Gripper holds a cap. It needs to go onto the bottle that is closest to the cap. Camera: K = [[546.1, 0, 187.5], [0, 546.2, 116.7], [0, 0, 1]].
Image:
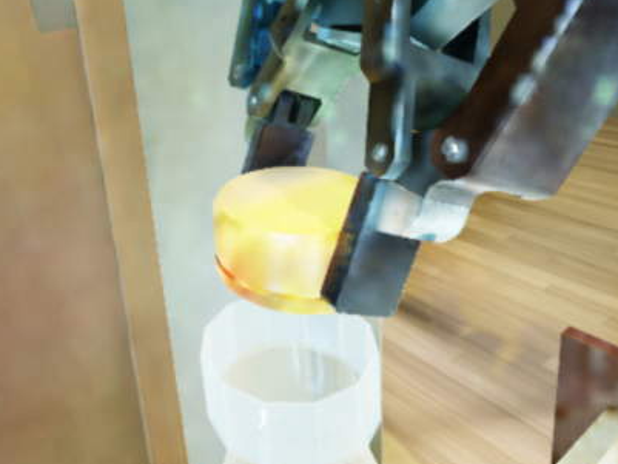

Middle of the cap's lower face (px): (299, 264)
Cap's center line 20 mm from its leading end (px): (297, 207)
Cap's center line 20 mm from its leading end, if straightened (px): (295, 207)
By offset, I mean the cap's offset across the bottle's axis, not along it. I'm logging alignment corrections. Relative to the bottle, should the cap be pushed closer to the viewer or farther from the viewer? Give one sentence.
It should be pushed closer to the viewer.
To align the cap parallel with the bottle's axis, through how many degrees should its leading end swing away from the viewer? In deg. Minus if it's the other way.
1
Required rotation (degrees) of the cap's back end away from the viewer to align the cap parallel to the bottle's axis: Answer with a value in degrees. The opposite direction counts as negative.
-1
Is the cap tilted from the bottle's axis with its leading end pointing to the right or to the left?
Left
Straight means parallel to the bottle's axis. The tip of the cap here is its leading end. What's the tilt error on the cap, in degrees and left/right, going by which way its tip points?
2° left
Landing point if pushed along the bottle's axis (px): (300, 281)
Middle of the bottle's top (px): (286, 339)
